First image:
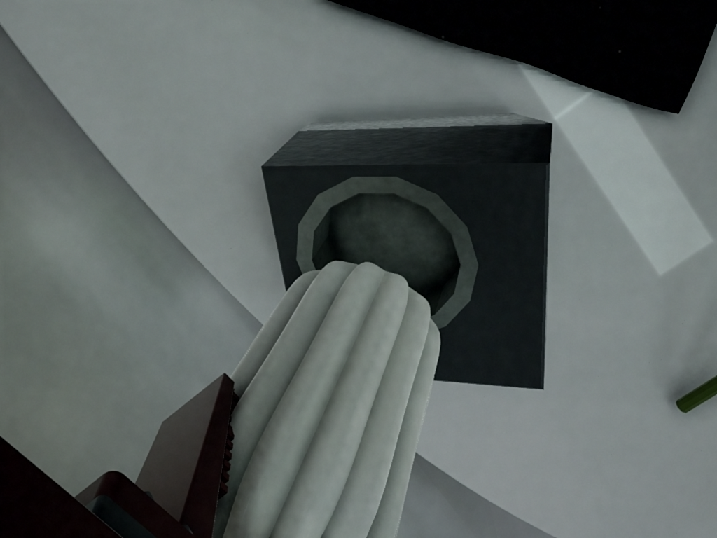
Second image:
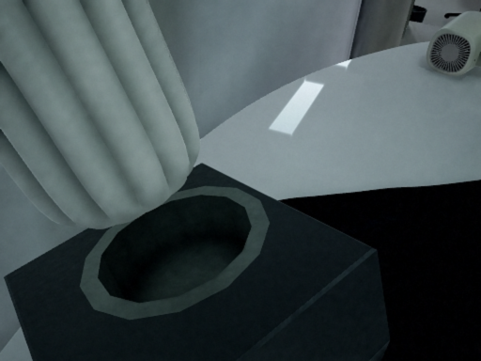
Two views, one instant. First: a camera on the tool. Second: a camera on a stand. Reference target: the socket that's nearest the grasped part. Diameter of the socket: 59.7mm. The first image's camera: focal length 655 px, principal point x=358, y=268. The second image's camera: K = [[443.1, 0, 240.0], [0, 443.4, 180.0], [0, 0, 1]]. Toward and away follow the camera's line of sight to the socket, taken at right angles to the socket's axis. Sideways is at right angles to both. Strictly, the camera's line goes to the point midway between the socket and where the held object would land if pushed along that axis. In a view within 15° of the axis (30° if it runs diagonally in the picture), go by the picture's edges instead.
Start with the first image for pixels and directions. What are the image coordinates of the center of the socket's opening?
x=383, y=262
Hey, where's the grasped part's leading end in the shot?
x=366, y=313
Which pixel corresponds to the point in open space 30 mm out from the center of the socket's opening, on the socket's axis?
x=363, y=303
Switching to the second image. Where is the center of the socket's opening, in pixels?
x=174, y=241
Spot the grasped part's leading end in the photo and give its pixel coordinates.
x=133, y=185
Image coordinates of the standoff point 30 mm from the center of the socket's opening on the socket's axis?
x=144, y=173
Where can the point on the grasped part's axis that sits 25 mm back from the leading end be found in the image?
x=96, y=121
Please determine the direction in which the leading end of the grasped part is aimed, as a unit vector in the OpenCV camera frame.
[0.33, 0.80, 0.51]
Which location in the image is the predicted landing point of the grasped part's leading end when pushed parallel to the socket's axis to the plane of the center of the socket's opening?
x=162, y=248
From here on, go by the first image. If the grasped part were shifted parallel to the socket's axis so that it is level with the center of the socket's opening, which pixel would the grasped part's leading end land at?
x=385, y=273
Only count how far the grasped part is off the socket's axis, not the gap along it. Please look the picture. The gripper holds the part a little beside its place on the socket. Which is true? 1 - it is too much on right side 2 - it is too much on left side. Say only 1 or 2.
1
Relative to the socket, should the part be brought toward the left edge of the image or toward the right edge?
It should be brought toward the left edge.
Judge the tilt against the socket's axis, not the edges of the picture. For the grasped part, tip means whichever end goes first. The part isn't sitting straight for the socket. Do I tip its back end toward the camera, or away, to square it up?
Toward
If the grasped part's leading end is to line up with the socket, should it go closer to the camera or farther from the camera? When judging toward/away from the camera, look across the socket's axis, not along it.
Closer
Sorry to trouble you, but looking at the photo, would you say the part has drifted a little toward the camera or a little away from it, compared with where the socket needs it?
away
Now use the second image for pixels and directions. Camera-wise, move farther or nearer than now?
Farther
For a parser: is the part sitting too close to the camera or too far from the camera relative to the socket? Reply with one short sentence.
It is too close to the camera.
